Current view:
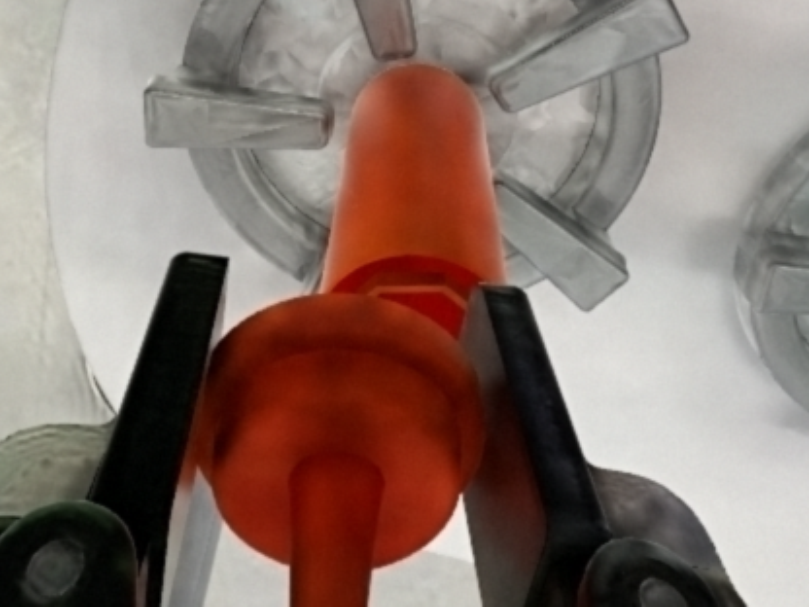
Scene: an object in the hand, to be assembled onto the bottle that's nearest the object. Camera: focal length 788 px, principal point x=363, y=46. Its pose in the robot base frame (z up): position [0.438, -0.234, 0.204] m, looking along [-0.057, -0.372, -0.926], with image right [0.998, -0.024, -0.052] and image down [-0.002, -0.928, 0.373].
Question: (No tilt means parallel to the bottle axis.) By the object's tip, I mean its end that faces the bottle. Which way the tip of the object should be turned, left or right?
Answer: It should be turned to the right.
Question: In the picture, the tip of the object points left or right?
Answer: left
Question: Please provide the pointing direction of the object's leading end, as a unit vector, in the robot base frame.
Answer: [-0.07, -0.02, -1.00]
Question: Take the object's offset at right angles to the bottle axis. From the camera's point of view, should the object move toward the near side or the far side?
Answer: Toward the far side.
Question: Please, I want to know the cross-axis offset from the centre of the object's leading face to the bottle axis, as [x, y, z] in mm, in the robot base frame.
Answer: [9.5, -21.7, 0.0]
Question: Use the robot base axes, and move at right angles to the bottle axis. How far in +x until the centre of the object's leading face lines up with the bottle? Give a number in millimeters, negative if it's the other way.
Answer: 10
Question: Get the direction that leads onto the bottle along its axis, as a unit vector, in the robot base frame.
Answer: [0.00, 0.00, -1.00]
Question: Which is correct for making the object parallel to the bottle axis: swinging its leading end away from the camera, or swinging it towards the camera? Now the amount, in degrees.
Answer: towards, 1 degree
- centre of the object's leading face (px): x=339, y=404
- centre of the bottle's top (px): x=413, y=351
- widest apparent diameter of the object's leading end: 283 px
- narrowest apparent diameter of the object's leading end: 219 px
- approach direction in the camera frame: [0.05, -0.37, 0.93]
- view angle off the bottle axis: 43 degrees
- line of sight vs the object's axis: 45 degrees
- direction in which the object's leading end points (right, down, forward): [-0.02, -0.35, 0.93]
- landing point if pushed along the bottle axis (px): x=355, y=245
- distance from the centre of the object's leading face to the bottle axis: 24 mm
